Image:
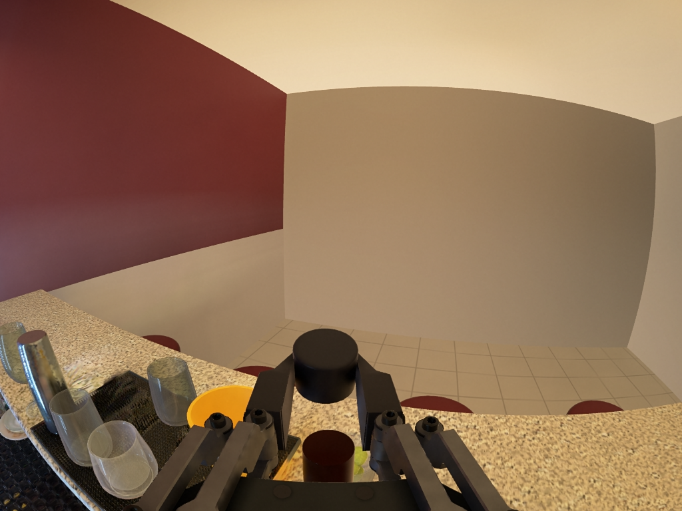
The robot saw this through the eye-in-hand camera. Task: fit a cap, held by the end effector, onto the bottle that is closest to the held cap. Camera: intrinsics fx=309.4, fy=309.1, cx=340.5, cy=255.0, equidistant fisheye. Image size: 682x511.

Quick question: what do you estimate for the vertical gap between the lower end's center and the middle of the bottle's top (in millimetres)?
33.5 mm

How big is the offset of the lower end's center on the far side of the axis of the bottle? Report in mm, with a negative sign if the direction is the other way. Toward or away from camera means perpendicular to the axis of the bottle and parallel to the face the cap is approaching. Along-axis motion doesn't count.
+14.8

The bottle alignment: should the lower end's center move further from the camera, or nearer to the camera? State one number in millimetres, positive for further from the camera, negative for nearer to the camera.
-14.8

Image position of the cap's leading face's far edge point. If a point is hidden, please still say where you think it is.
(325, 361)

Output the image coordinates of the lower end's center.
(325, 381)

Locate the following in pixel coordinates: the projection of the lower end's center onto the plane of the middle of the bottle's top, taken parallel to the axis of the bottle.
(324, 427)

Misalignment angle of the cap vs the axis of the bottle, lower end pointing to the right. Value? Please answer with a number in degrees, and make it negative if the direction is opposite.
-0.5

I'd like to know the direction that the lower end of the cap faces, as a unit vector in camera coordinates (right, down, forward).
[-0.04, 0.92, 0.38]

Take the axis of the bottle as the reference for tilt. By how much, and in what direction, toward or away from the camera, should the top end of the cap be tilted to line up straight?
11.3° away from the camera

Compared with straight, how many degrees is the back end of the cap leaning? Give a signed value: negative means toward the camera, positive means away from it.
-11.3°

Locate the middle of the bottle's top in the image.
(328, 445)

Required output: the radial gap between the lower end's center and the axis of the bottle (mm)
14.9 mm
